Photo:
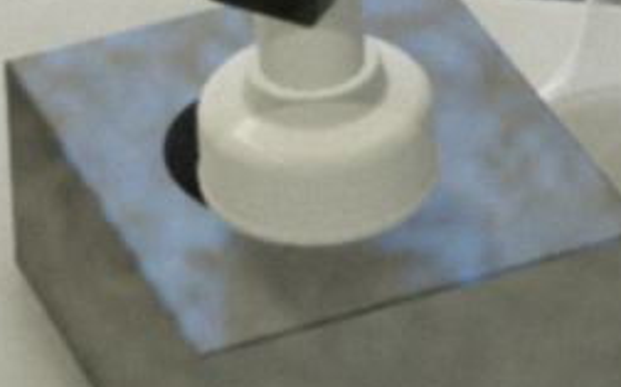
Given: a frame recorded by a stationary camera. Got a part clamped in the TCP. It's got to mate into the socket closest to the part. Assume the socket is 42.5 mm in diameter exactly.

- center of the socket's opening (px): (283,148)
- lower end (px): (320,171)
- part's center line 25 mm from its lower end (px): (310,52)
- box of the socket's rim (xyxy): [163, 77, 403, 223]
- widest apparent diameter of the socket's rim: 240 px
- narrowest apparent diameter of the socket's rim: 145 px
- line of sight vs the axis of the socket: 53°
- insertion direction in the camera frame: [0.00, 0.78, 0.63]
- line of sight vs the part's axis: 53°
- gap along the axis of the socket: 6.9 mm
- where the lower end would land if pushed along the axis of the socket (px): (319,203)
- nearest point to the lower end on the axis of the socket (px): (283,117)
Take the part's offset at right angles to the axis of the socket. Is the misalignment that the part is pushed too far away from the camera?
No
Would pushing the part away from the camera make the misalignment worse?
No
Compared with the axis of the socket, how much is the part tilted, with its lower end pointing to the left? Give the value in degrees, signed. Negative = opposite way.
-4
